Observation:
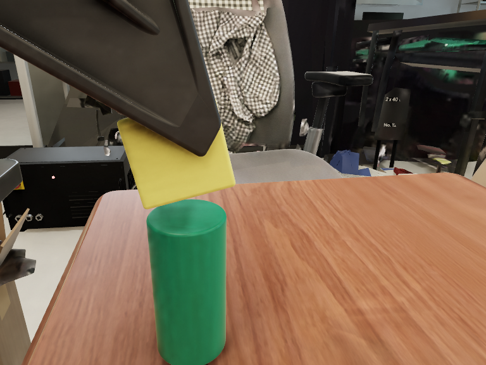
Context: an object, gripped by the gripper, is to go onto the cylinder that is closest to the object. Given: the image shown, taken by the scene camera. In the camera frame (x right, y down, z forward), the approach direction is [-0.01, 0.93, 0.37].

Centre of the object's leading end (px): (191, 187)
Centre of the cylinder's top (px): (187, 214)
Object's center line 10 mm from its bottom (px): (183, 160)
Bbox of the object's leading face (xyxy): [143, 169, 236, 211]
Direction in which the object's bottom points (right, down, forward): [0.23, 0.94, 0.25]
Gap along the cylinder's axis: 11 mm
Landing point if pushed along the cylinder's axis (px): (192, 216)
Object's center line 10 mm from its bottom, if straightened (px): (189, 161)

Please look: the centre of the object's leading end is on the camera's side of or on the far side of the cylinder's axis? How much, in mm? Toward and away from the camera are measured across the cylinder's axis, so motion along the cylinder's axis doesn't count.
Camera's side, 2 mm

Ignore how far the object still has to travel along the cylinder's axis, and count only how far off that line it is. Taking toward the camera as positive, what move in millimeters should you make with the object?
-2 mm

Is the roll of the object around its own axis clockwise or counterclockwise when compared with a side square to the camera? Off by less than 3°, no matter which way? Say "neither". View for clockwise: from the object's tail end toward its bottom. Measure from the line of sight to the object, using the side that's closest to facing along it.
Clockwise

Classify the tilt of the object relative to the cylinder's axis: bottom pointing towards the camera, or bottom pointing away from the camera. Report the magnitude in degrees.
Towards, 9°

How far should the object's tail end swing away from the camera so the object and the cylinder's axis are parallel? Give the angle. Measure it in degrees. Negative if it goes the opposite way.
-9

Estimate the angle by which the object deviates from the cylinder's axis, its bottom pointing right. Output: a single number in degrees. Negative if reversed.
13

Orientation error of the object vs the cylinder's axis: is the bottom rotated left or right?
Right
